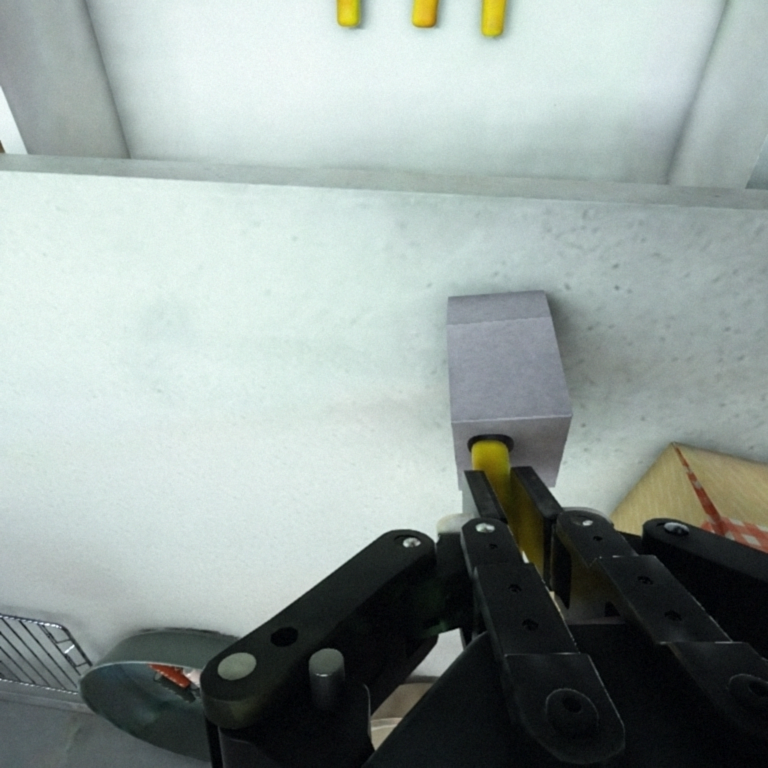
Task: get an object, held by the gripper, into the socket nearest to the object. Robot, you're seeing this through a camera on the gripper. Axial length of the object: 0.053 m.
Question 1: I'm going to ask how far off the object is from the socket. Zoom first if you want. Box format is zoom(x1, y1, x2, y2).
zoom(430, 400, 530, 500)
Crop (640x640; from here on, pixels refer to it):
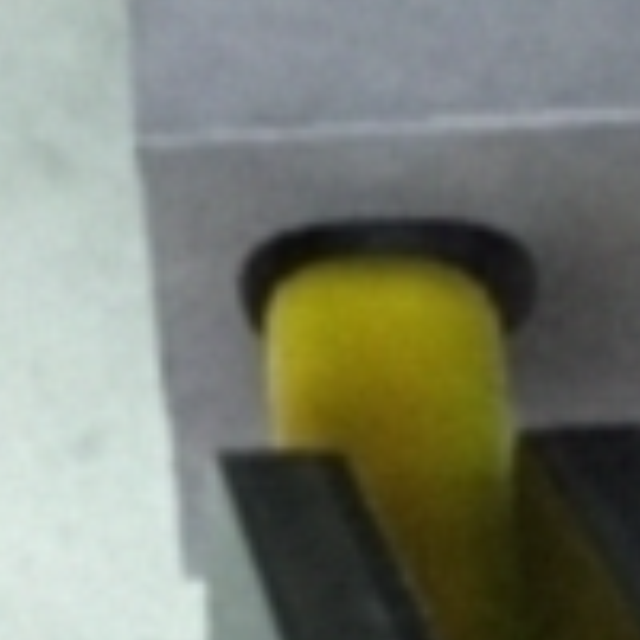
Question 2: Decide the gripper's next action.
Swing the object's tail end 8° to the near side, pivoting on its leading end. Shift the object 2.1 mm to the far side. Then slide it straight in.
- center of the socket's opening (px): [386, 292]
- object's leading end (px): [377, 281]
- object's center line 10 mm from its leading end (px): [394, 453]
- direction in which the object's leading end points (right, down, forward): [0.01, -0.88, 0.48]
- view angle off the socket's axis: 61°
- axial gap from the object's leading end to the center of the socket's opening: 0.4 mm
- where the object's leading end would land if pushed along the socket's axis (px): [377, 274]
